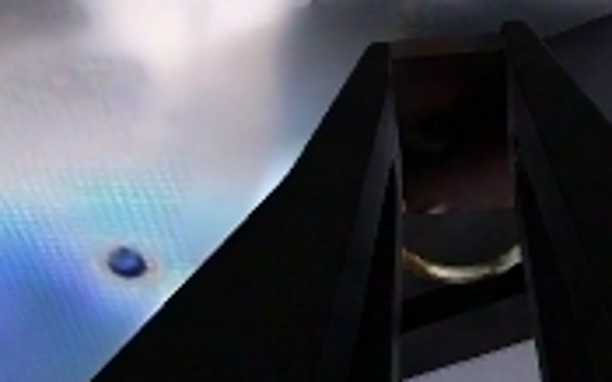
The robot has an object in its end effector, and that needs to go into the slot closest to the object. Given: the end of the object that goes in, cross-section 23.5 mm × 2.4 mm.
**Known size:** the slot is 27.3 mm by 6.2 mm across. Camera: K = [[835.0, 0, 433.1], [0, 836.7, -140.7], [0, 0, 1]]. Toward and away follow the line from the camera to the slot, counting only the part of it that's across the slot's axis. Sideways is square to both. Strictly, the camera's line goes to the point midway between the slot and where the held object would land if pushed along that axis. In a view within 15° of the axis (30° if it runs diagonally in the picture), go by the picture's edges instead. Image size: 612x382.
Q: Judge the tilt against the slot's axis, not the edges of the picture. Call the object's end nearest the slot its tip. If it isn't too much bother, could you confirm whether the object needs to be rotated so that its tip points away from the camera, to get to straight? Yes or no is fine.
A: No

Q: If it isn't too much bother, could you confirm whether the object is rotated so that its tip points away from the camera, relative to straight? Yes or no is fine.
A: Yes

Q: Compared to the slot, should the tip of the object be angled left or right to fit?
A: Right.

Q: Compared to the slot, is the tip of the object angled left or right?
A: Left.

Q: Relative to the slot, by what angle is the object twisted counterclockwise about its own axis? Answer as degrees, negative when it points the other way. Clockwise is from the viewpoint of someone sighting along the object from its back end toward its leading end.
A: 1
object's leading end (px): (465, 280)
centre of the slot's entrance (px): (473, 292)
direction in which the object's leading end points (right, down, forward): [0.07, 0.88, 0.47]
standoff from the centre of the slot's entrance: 3.0 mm
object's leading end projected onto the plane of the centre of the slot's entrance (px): (473, 293)
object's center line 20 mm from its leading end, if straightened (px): (409, 186)
